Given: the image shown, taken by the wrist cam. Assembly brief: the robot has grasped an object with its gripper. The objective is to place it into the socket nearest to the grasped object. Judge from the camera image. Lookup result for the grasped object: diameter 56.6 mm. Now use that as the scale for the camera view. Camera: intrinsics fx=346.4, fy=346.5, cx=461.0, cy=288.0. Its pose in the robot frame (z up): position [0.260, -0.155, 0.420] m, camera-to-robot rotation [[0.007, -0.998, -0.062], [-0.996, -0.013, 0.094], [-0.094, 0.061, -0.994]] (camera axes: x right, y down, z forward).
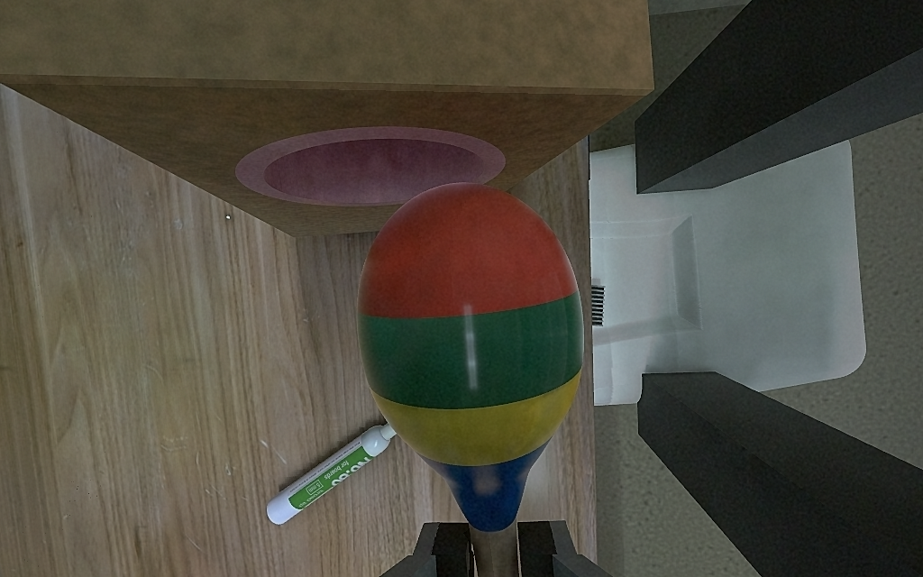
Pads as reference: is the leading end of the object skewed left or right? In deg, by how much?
Left, 1 degree
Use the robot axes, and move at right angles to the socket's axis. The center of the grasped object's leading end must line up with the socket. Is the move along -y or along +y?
+y
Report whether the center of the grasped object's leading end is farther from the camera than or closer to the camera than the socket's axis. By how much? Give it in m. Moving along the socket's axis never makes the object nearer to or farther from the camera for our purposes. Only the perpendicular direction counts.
Closer, 0.019 m
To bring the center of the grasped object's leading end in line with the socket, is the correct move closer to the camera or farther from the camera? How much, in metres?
Farther, 0.019 m
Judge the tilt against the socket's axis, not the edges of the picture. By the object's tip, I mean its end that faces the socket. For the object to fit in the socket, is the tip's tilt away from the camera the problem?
No
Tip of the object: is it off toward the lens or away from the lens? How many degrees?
Toward the lens, 6°
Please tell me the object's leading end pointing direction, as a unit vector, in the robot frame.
[0.99, 0.11, 0.11]
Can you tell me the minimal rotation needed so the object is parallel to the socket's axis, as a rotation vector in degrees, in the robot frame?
[-1, 6, 0]
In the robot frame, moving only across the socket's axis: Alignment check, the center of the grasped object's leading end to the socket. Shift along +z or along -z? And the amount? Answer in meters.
-z, 0.015 m
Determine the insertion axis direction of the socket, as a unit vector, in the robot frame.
[0.99, 0.11, 0.00]
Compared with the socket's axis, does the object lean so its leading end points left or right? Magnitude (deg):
Left, 1 degree
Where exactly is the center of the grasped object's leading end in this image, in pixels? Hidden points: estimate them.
(453, 184)
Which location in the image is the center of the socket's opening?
(381, 179)
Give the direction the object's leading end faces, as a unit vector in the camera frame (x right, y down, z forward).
[-0.12, -0.98, -0.16]
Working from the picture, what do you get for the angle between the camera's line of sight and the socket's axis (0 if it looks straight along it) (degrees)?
75 degrees
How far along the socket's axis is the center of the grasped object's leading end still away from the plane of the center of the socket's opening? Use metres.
0.008 m
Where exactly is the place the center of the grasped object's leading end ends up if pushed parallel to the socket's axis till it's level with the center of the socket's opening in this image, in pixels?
(449, 151)
